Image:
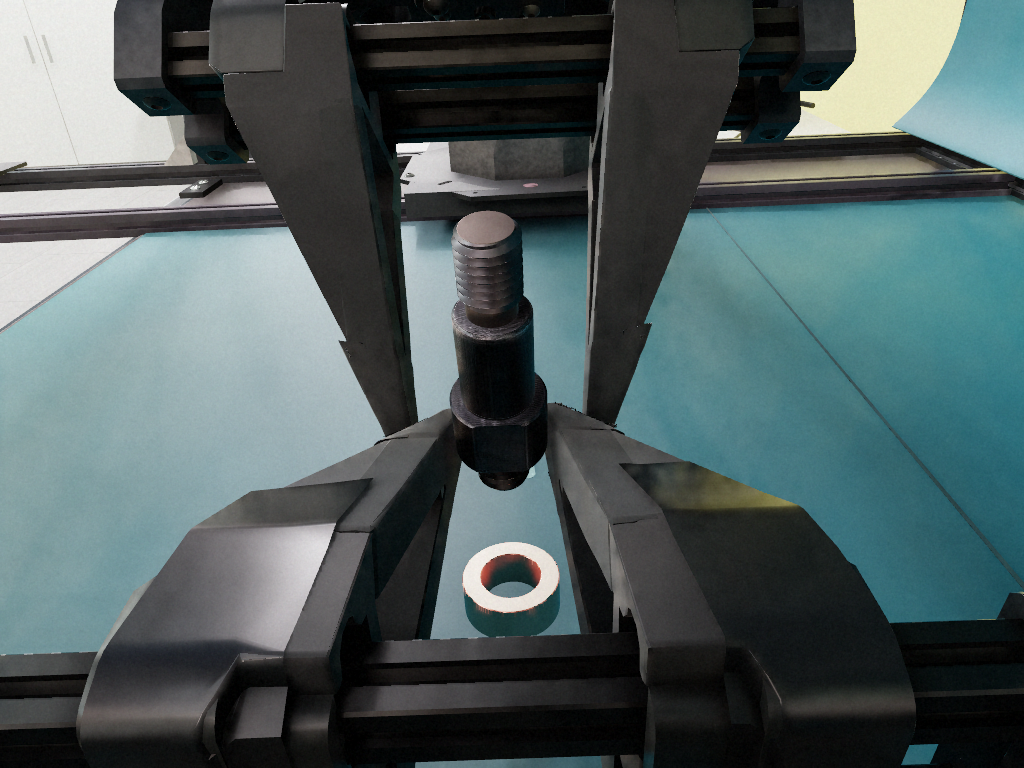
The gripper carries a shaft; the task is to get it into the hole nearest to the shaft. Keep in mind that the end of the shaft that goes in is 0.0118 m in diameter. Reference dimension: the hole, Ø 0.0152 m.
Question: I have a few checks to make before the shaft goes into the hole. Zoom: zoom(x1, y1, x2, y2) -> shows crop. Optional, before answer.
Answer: zoom(380, 290, 790, 700)
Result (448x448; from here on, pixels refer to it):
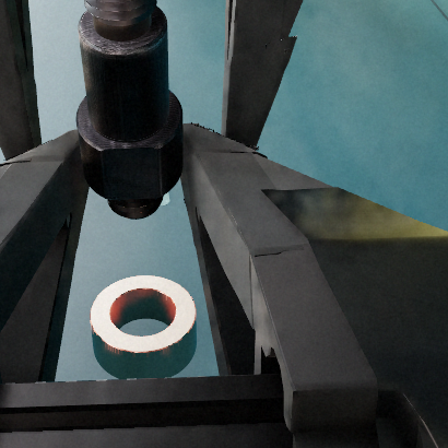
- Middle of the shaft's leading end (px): (134, 199)
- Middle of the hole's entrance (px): (142, 311)
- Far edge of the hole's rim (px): (141, 288)
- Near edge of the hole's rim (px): (144, 336)
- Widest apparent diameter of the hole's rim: 65 px
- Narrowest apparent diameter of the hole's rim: 47 px
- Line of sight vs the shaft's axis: 37 degrees
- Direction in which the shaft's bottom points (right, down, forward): [0.04, 0.70, 0.72]
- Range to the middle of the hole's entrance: 19.1 cm
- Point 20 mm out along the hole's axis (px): (138, 245)
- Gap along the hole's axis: 34.3 mm
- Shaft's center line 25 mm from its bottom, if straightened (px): (127, 96)
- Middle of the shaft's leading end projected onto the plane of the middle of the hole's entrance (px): (142, 318)
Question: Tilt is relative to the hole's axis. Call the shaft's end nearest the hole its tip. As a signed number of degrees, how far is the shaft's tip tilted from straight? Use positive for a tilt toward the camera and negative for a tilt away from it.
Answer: -16°
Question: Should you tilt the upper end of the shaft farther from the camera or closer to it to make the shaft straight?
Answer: farther
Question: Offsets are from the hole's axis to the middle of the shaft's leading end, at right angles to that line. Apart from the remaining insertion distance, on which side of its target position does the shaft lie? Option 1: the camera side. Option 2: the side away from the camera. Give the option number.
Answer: 1
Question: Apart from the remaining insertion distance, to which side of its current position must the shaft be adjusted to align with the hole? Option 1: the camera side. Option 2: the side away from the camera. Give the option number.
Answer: 2
